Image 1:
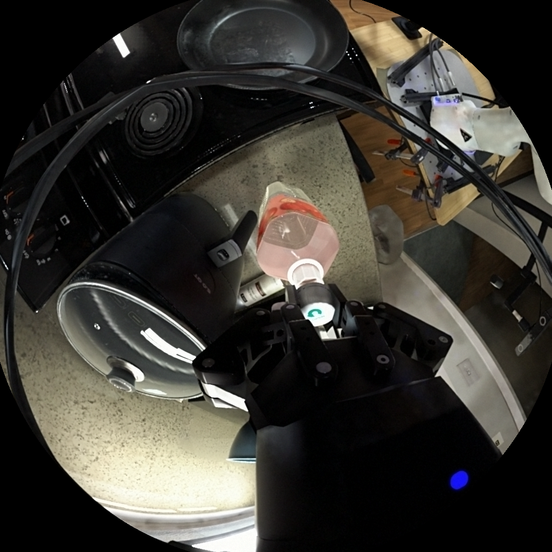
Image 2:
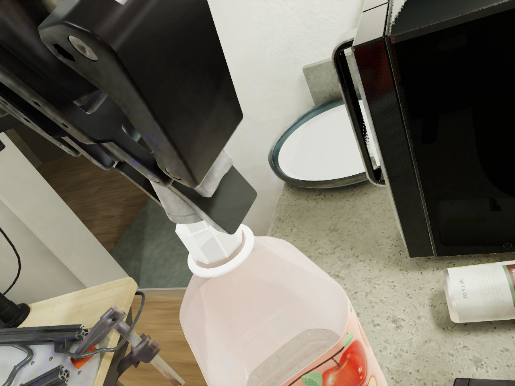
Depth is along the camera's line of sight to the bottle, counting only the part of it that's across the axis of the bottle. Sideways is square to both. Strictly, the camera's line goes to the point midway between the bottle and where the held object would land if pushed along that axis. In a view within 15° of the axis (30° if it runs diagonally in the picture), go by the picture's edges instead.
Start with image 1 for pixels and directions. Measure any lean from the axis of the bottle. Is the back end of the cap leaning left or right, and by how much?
Left, 4°
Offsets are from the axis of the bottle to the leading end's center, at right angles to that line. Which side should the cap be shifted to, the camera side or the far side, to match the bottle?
The camera side, 5 mm.
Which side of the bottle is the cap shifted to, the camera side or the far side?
The far side, 5 mm.
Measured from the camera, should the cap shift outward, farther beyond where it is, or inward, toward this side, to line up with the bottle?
Inward
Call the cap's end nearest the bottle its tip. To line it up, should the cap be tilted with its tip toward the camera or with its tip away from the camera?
Tilt it 4° with its tip away from the camera.
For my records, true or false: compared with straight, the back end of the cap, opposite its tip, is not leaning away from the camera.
False
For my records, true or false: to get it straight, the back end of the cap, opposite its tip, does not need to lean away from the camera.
True
